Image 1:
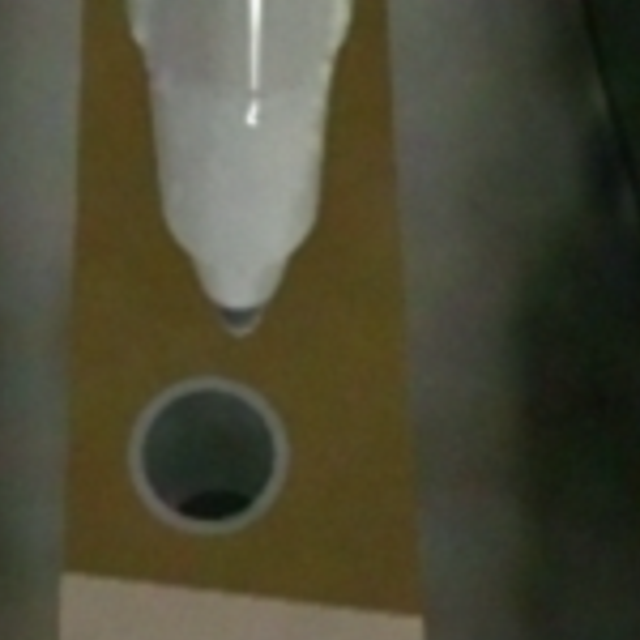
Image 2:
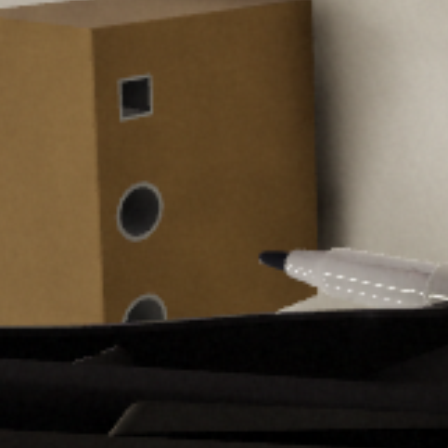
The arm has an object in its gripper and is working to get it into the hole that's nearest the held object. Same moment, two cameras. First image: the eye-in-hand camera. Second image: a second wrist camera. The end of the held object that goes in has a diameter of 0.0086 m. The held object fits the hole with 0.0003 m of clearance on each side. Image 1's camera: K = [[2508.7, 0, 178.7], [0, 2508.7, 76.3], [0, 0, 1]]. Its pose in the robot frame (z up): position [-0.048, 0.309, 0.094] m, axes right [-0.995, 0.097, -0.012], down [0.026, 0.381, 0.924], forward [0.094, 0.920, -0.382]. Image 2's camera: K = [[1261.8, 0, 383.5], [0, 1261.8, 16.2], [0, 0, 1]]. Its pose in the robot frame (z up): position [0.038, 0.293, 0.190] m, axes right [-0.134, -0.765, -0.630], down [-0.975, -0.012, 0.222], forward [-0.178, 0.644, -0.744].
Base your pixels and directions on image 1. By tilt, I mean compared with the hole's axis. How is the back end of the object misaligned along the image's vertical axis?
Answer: Tilted up
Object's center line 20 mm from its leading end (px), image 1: [239, 165]
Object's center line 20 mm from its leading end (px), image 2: [356, 276]
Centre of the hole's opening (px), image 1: [208, 454]
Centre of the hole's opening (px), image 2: [140, 211]
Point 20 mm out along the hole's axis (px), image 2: [213, 230]
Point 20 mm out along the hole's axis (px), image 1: [199, 375]
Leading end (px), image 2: [259, 256]
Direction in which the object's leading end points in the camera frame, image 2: [-0.84, -0.06, 0.54]
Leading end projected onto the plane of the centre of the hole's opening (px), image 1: [247, 453]
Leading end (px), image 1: [240, 322]
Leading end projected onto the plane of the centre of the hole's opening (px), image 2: [142, 224]
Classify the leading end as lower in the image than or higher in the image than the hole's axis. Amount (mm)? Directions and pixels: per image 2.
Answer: Lower, 2.3 mm
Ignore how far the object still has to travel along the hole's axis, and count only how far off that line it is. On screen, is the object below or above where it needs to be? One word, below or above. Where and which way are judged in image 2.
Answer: below
